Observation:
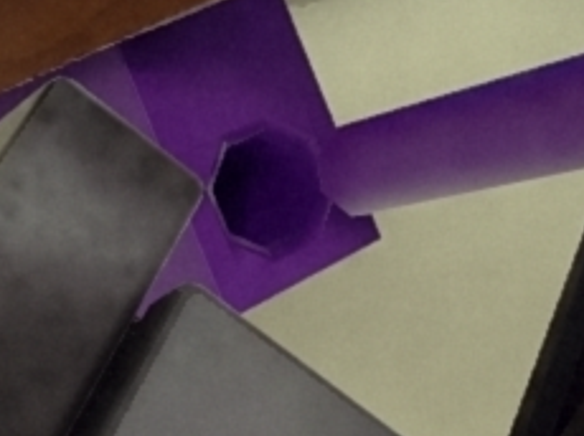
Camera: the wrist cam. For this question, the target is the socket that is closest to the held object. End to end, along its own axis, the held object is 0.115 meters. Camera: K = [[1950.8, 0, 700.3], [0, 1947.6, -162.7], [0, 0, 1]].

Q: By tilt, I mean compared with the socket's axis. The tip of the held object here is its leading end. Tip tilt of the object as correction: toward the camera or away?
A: As correction, the tip should be tilted 8° toward the camera.
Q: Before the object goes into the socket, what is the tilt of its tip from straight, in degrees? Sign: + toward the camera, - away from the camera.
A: -8°
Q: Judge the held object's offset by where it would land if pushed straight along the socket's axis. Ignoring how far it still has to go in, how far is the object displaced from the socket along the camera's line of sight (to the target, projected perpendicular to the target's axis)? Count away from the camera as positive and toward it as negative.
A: +4.6 mm
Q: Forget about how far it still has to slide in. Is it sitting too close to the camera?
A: No
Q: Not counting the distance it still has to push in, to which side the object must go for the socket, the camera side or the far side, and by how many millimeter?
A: To the camera side, 4.6 mm.
